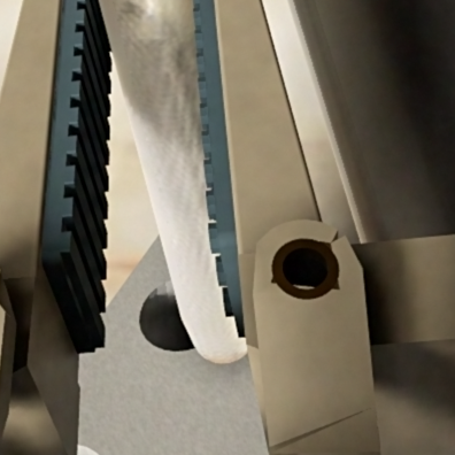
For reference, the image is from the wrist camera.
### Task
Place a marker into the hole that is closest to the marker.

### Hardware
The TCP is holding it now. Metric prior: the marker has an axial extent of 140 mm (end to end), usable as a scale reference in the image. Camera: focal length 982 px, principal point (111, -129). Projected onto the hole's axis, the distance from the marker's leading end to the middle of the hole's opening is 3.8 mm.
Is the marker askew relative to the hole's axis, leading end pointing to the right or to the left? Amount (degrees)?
Right, 2°

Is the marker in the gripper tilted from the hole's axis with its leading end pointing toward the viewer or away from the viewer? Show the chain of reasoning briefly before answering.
Leading end at (223, 334)
50 mm back along its center line: (186, 170)
If it were straight, that would be at (191, 134)
The difference has a component of 31.3 px toward the viewer
At about 3.82 px/mm, that's 31.3 / 3.82 = 8.2 mm
Its rear end leans asin(8.2 / 50) = 9° that way, so its leading end points away from the viewer
Answer: Away

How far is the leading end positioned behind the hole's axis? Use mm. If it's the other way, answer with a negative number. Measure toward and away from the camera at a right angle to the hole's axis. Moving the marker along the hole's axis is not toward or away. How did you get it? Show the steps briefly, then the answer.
Leading end at (223, 334), hole at (179, 313)
Gap along the axis ≈ 3.8 mm
Pushed straight in, it lands at (225, 347)
Its miss has a component of 41.1 px toward the viewer
Scale that way ≈ 4.07 px/mm
Offset = 41.1 / 4.07 = 10.1 mm
Answer: -10.1
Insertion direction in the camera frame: [0.16, 0.90, 0.40]
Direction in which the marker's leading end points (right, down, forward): [0.19, 0.82, 0.54]
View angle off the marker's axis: 31°
